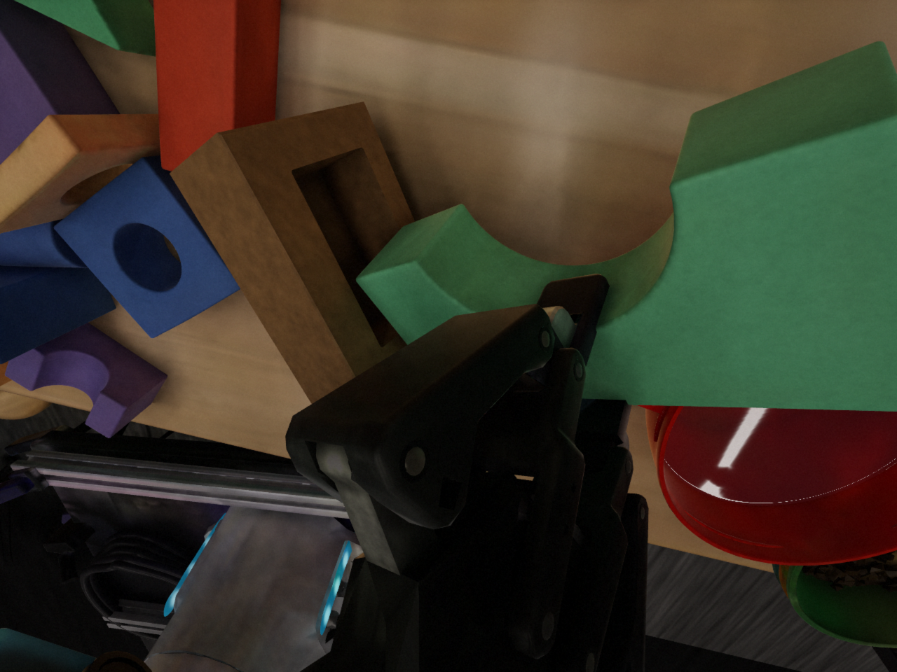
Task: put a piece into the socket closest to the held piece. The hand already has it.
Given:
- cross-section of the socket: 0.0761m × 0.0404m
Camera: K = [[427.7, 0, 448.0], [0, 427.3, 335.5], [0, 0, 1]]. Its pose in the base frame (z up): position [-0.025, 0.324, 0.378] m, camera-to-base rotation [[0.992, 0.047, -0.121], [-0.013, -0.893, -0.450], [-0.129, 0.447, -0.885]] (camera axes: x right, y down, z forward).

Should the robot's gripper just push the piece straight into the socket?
Not yet. Swing the piece's rear end 4° to the far side, pivoting on its leading end. Twist it 13° clockwise, as seen from its rear end. Shift the piece 34 mm toward the top of the picture and 19 mm to the near side. Then slide it straight in.

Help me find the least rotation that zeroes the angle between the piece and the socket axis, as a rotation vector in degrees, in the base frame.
[0, 4, -2]

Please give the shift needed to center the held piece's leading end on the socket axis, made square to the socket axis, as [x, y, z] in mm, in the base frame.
[-17.4, 34.5, 6.9]

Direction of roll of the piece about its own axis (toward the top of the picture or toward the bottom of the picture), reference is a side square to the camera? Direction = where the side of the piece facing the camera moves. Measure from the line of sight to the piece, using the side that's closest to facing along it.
down

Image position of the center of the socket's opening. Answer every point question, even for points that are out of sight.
(372, 247)

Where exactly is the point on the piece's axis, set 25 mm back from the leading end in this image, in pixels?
(467, 309)

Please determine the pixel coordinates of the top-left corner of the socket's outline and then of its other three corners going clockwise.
(290, 170), (363, 146), (432, 304), (381, 348)

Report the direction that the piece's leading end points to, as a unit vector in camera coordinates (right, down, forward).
[-0.73, 0.08, 0.68]

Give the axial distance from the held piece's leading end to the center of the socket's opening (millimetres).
5

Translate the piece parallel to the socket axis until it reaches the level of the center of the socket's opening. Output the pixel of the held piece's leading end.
(419, 317)
